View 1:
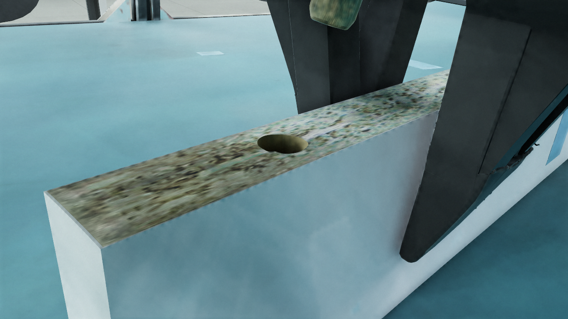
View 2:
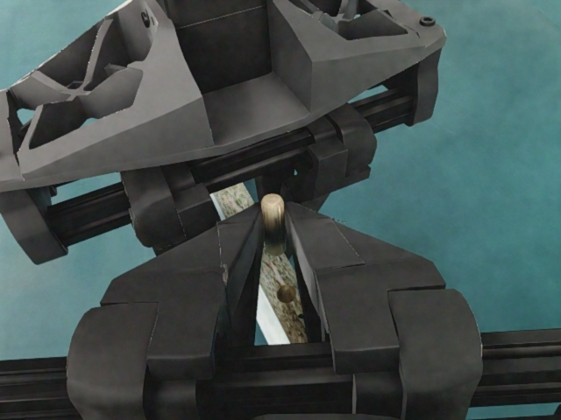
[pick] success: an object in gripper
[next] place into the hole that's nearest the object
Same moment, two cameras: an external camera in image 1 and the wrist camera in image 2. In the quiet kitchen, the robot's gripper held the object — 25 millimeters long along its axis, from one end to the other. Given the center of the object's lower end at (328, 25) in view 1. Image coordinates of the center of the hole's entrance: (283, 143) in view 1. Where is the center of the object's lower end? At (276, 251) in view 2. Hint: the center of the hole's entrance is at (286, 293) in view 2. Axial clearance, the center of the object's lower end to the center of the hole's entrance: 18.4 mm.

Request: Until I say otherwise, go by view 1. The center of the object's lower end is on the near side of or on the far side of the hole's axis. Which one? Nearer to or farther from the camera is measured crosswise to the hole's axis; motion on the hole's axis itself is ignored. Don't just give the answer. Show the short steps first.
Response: View 1: leading end at (328, 25), hole at (283, 143)
View 2: leading end at (276, 251), hole at (286, 293)
Let g be the gap along the axis, d the offset away from view 1's camera, and s the offset to the right in view 1
s ≈ 5.7 mm
In view 1 it looks 19.3 mm out along the axis: 0.91 g + 0.41 d - 0.02 s = 19.3
In view 2 it looks -3.3 mm across the axis (right is positive): -0.91 d + 0.42 s = -3.3
Solving: g = 18.5 mm, d = 6.3 mm
Answer: Far side
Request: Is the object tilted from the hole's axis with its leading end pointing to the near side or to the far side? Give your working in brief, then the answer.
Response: If it were straight, the object would be seen about 80° from end-on
It's seen about 87° from end-on
Its tail end leans 87 - 80 = 7° to the far side, so its leading end points to the near side
Answer: Near side
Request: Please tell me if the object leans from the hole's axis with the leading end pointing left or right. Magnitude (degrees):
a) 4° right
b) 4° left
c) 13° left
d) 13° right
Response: c
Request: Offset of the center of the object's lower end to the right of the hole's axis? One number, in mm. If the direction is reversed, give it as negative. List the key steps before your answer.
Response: Leading end at (328, 25), hole at (283, 143)
Gap along the axis ≈ 18.4 mm
Pushed straight in, it lands at (317, 131)
Its miss has a component of 33.5 px right
Scale that way ≈ 5.88 px/mm
Offset = 33.5 / 5.88 = 5.7 mm
Answer: 5.7
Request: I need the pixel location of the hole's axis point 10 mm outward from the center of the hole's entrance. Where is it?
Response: (287, 84)
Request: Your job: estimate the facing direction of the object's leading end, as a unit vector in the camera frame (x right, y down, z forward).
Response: [-0.29, 0.90, 0.33]
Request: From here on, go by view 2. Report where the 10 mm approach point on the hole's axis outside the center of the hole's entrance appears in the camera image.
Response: (285, 280)
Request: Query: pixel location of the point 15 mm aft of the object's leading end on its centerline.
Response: (273, 220)
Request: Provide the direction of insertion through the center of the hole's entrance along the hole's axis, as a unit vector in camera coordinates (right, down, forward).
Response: [0.03, 0.64, 0.77]
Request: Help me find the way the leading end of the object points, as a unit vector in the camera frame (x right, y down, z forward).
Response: [0.05, 0.81, 0.59]
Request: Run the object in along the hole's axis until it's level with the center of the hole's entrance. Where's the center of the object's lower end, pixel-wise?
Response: (277, 277)
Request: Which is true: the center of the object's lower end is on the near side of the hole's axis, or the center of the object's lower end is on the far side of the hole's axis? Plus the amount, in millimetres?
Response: 7.9 mm to the far side
